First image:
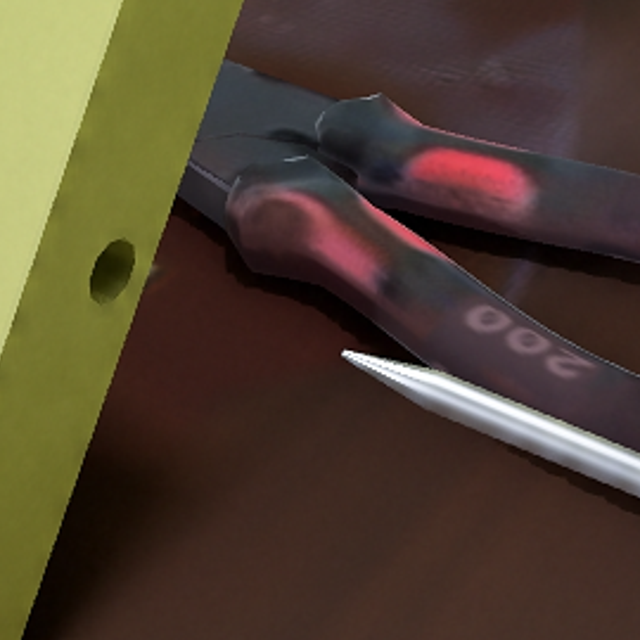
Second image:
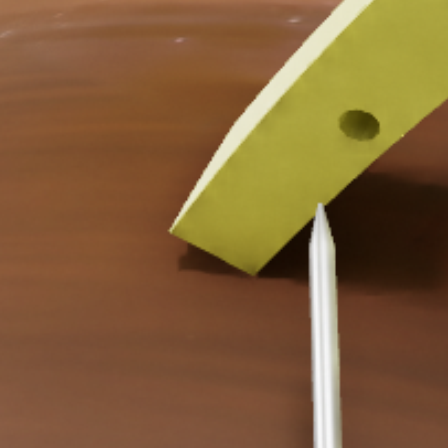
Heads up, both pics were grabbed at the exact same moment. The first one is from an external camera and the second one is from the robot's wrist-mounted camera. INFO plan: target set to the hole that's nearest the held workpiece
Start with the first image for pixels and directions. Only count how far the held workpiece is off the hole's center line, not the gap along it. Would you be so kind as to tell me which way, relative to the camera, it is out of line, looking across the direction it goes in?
Toward the camera
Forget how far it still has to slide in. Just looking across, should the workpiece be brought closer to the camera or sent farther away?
farther away
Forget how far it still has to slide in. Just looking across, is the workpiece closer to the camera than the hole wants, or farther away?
closer
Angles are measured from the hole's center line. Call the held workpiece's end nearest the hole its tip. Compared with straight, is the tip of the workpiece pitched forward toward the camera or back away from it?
The tip is pitched forward toward the camera.
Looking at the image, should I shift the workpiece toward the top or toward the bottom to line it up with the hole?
Shift it toward the bottom of the image.
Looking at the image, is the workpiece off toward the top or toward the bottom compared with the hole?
It's off toward the top of the image.
